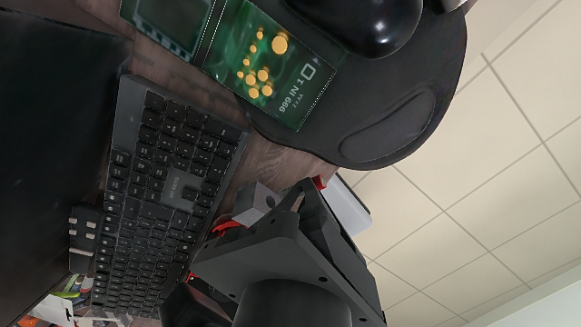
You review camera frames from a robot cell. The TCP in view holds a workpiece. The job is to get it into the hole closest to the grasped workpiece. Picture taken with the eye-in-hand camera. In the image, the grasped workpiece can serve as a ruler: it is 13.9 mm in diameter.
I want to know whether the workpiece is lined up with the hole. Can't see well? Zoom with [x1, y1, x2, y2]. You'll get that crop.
[240, 150, 340, 250]
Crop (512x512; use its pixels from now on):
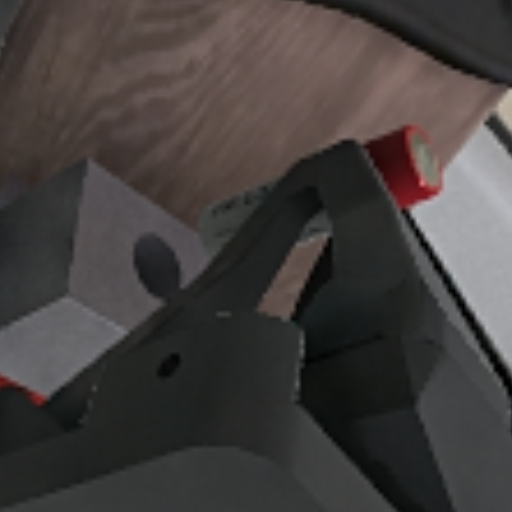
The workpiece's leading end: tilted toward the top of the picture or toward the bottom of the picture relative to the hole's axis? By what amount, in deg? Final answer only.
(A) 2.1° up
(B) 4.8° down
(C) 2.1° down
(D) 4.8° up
D
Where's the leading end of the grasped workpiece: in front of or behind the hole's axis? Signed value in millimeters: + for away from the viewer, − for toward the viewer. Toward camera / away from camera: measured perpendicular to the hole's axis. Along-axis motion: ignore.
-8.1
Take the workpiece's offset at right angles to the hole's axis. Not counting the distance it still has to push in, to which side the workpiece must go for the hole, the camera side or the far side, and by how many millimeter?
To the far side, 8.1 mm.
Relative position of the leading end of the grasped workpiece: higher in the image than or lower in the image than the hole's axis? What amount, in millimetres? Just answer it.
0.3 mm lower
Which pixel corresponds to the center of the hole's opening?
[158, 266]
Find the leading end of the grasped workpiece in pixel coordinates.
[218, 238]
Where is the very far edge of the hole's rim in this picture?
[176, 257]
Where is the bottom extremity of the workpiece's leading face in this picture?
[230, 270]
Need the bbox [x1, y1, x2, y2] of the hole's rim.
[132, 233, 182, 301]
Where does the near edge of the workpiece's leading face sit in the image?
[200, 246]
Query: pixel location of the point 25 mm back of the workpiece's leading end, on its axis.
[318, 199]
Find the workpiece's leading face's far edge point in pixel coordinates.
[234, 230]
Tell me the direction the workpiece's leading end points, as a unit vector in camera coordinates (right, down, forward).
[-0.81, 0.38, 0.46]
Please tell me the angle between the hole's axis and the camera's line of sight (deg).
53.1
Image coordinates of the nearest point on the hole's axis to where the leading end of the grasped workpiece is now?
[235, 227]
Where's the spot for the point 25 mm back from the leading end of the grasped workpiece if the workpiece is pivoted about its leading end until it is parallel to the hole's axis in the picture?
[314, 189]
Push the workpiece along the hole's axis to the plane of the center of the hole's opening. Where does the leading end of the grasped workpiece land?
[138, 278]
